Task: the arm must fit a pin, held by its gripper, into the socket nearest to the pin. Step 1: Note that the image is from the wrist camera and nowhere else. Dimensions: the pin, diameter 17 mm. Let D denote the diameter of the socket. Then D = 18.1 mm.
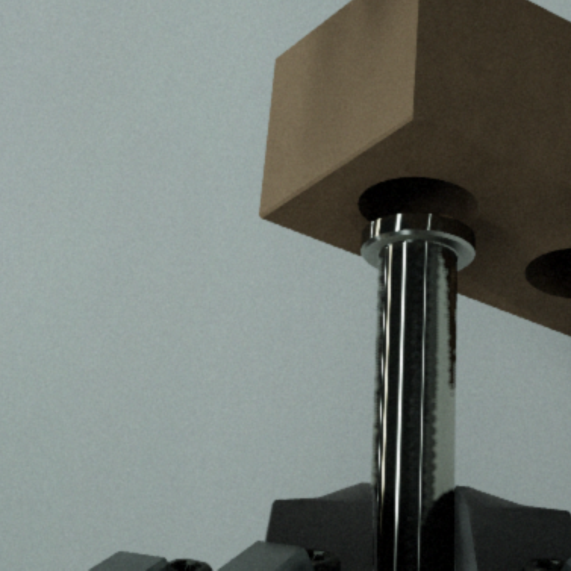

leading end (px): (418, 234)
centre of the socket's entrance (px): (418, 207)
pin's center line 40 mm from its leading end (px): (412, 499)
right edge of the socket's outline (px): (479, 210)
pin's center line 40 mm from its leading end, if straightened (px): (405, 493)
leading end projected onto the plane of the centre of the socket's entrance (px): (418, 219)
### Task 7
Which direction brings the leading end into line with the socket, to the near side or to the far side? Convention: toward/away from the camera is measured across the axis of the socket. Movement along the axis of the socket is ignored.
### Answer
near side
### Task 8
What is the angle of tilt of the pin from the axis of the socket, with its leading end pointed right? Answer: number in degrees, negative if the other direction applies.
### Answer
-1
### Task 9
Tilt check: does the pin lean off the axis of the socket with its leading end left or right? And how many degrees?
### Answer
left, 1 deg
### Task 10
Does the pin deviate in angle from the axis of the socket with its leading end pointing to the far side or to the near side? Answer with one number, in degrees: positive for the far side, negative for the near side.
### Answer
-4
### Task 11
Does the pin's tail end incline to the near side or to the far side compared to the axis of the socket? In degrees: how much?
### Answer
far side, 4 deg
